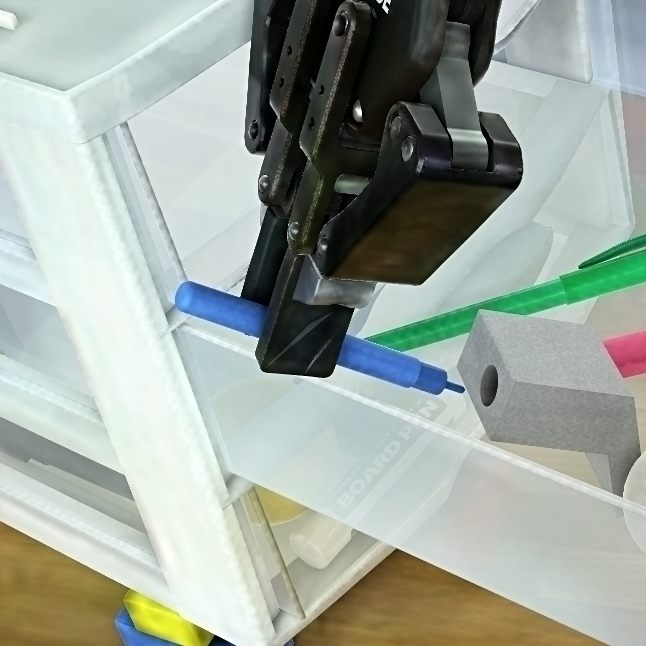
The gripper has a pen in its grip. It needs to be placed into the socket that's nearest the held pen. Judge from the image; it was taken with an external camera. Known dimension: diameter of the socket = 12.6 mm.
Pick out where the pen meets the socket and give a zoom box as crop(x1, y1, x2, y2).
crop(350, 290, 540, 480)
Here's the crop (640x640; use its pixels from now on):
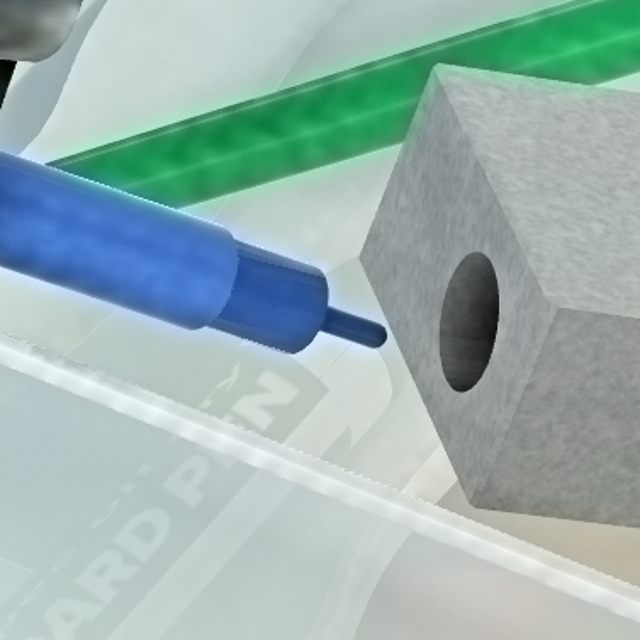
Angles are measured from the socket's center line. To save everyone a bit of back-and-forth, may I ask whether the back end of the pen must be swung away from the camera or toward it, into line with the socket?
Away
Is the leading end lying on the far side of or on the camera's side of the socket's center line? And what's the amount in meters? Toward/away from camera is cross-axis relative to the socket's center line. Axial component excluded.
0.0014 m to the far side
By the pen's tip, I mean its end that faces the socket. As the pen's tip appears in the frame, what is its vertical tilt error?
Tip tilted down
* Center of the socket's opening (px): (468, 321)
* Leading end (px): (384, 338)
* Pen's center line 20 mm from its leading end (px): (205, 278)
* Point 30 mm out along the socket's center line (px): (155, 280)
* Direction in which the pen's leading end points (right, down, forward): [0.82, 0.28, 0.51]
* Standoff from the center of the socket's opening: 0.0072 m
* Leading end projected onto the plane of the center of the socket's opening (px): (458, 348)
